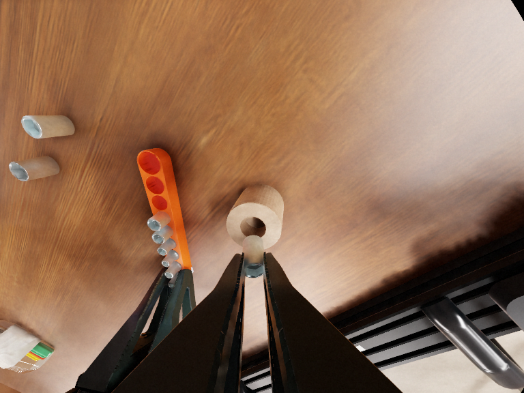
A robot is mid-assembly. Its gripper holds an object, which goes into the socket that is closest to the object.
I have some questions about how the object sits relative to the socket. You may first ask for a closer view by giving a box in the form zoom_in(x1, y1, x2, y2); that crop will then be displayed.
zoom_in(190, 190, 290, 290)
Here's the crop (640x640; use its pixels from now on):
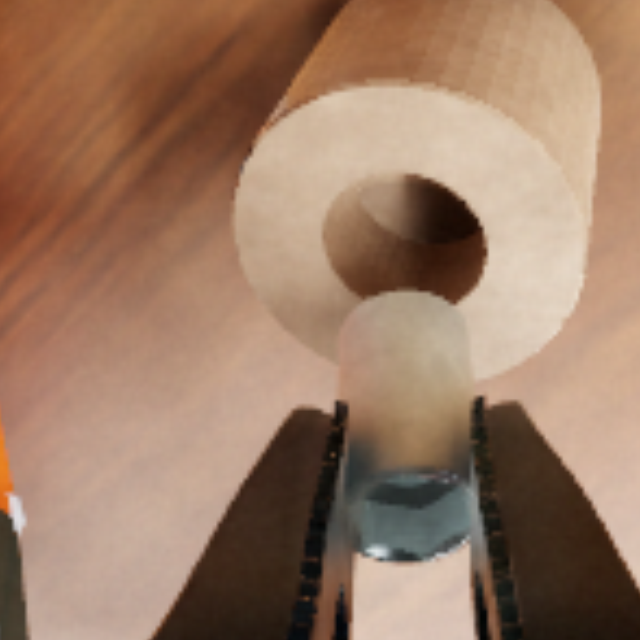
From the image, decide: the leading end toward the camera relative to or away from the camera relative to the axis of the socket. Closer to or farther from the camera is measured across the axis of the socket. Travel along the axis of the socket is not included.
away
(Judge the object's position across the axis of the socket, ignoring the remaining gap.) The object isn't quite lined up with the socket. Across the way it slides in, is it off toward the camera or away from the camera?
away
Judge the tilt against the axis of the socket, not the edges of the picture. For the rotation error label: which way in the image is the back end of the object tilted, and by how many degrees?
Right, 14°
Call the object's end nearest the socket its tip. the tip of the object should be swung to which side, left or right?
right
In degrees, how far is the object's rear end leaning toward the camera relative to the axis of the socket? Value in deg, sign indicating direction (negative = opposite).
-3
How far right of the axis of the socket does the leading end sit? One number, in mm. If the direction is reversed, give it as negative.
2.7
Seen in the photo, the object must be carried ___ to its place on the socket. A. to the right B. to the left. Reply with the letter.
B
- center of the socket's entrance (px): (404, 245)
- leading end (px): (403, 334)
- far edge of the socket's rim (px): (383, 309)
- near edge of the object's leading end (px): (420, 287)
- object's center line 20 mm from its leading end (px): (411, 514)
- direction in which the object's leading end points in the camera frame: [-0.07, -0.51, 0.86]
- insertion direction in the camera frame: [0.15, -0.41, 0.90]
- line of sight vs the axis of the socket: 36°
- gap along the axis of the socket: 3.3 mm
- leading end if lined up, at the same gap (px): (397, 265)
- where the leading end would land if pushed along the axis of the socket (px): (410, 313)
